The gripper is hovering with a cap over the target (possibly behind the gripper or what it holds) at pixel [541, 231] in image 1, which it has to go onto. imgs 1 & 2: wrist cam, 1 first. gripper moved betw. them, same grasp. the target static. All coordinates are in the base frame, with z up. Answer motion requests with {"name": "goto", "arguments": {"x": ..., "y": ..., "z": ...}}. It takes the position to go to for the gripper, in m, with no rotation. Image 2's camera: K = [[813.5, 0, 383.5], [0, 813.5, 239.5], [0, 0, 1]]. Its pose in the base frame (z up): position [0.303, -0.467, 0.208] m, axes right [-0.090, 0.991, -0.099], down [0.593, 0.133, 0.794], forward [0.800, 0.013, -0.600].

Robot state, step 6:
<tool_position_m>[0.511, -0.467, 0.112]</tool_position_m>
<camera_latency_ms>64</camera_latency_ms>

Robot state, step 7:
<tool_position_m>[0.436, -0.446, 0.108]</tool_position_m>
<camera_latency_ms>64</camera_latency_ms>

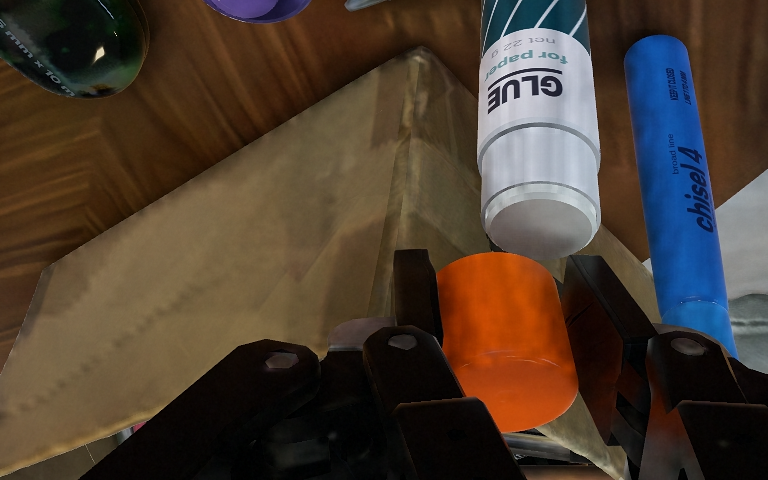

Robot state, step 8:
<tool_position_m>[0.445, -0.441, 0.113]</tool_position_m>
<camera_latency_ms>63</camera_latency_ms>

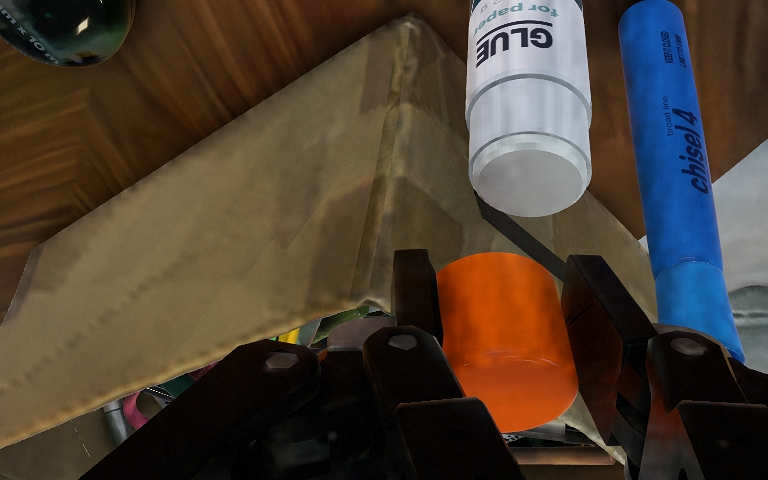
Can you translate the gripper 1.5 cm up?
{"name": "goto", "arguments": {"x": 0.445, "y": -0.441, "z": 0.128}}
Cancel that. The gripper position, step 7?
[0.436, -0.446, 0.108]
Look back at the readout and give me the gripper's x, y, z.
[0.445, -0.441, 0.113]
